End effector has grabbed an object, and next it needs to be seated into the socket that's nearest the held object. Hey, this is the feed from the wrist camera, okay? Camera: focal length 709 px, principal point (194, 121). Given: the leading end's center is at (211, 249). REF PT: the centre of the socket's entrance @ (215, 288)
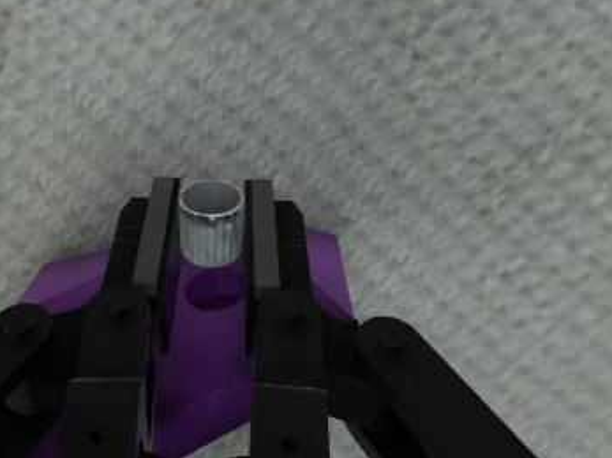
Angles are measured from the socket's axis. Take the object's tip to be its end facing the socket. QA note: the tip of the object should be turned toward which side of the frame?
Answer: Right
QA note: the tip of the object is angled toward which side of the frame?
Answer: Left
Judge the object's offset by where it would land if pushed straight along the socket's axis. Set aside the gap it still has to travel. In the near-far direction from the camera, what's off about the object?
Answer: It's too near the camera.
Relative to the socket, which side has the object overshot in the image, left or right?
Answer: Right
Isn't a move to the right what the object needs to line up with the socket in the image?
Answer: No
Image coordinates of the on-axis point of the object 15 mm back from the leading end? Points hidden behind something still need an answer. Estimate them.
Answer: (211, 199)
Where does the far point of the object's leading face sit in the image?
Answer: (207, 231)
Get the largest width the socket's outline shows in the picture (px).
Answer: 63 px
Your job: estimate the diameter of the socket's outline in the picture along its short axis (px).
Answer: 42 px
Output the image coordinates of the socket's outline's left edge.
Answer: (184, 295)
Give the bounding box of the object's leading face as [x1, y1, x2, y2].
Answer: [180, 231, 242, 270]
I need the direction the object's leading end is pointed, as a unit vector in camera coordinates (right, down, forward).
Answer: [0.02, 0.88, 0.47]
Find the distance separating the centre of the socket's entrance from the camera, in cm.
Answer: 19.3 cm
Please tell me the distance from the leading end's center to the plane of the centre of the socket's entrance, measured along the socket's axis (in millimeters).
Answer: 16.1 mm
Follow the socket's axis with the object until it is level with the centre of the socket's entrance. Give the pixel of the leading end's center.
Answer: (222, 299)
